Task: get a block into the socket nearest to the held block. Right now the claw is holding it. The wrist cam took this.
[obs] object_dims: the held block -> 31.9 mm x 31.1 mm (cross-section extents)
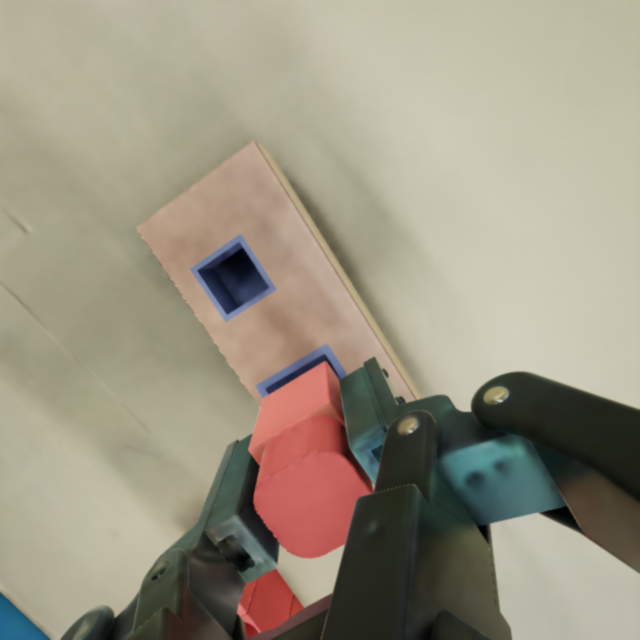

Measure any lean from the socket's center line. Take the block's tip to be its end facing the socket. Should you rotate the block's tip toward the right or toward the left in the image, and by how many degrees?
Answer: Toward the right, 7°

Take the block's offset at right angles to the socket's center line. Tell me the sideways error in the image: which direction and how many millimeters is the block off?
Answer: Right, 1.0 mm

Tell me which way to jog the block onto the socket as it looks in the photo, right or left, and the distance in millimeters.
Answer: Left, 1.0 millimeters

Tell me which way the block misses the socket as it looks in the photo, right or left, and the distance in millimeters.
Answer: Right, 1.0 millimeters

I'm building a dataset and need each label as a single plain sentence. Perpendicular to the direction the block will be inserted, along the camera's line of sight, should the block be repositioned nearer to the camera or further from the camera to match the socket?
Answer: It should be repositioned further from the camera.

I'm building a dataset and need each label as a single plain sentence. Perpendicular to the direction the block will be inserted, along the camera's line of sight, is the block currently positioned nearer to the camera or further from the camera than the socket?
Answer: It is positioned nearer to the camera.

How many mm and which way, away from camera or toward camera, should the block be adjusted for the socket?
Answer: 1.9 mm away from the camera.
